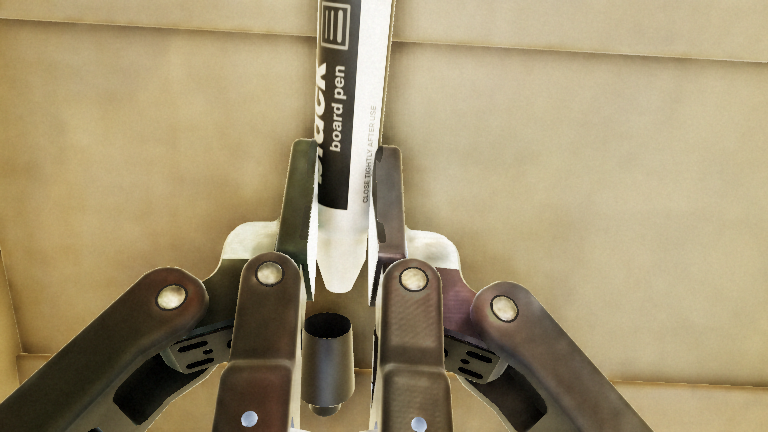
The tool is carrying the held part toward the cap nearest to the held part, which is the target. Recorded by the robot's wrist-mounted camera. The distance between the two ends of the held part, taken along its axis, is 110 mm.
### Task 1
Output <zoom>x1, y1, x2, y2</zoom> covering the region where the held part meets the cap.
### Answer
<zoom>170, 120, 430, 380</zoom>
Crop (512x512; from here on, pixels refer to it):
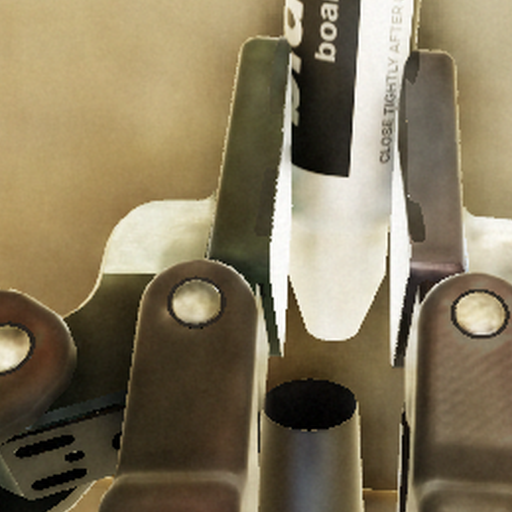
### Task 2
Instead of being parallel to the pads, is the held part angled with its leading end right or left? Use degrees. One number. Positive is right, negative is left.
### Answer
-1
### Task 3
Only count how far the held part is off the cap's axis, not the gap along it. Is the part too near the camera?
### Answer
No
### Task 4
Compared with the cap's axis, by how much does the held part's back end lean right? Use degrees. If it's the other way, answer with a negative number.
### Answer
1
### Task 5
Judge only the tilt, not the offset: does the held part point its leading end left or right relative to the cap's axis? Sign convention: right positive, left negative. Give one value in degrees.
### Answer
-1
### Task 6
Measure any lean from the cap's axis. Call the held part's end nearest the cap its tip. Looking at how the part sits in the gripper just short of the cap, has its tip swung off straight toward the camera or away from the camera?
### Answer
Its tip has swung 4° away from the camera.
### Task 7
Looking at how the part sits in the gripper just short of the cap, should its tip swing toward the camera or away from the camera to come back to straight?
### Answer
Its tip should swing 4° toward the camera.
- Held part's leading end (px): [332, 325]
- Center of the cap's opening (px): [309, 405]
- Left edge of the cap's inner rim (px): [262, 405]
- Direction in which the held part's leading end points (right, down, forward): [-0.09, 0.91, 0.41]
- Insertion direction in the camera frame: [-0.06, 0.94, 0.35]
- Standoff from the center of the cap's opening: 12.8 mm
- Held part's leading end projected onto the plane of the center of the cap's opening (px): [329, 399]
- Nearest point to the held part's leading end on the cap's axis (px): [311, 331]
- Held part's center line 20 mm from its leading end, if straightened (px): [336, 203]
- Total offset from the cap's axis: 3.6 mm
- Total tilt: 5 deg
